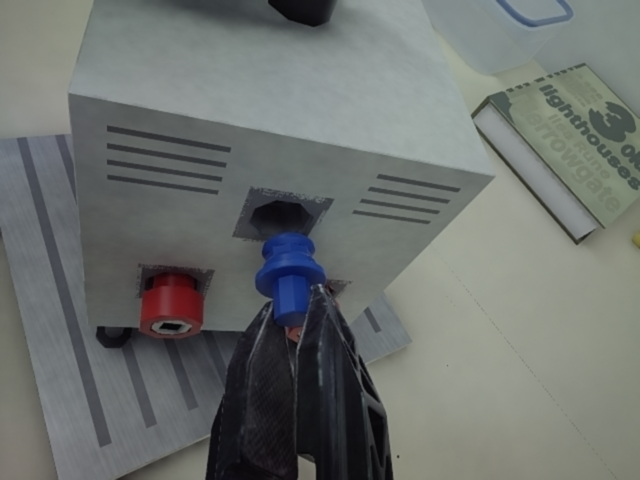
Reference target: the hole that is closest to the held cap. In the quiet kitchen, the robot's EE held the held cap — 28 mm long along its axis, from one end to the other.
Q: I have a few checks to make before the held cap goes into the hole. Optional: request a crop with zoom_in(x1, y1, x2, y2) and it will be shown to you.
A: zoom_in(180, 200, 380, 400)
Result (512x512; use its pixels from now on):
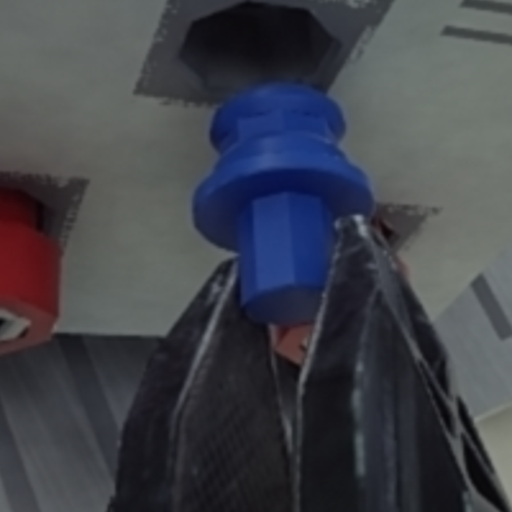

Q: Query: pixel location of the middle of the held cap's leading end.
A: (276, 114)

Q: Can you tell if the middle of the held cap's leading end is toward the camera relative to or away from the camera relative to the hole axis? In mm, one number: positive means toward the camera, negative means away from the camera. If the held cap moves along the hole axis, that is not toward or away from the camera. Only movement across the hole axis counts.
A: -8.9

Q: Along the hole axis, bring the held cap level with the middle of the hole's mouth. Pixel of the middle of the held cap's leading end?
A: (274, 89)

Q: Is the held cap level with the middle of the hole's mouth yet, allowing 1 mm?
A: No

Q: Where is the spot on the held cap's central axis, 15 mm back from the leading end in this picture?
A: (284, 212)

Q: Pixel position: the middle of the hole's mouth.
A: (255, 52)

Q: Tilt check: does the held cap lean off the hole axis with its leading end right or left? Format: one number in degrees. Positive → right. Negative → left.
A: 0.6

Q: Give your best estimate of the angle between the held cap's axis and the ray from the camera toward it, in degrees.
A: 55.9 deg

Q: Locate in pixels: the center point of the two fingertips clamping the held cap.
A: (296, 247)

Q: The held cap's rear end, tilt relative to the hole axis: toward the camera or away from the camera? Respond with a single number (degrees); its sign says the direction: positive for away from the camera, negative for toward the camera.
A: -1.1

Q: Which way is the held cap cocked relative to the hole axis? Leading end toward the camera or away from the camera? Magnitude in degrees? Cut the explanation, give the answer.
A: Away, 1.1 deg

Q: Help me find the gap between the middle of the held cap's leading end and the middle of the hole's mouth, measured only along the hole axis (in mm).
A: 3.9 mm
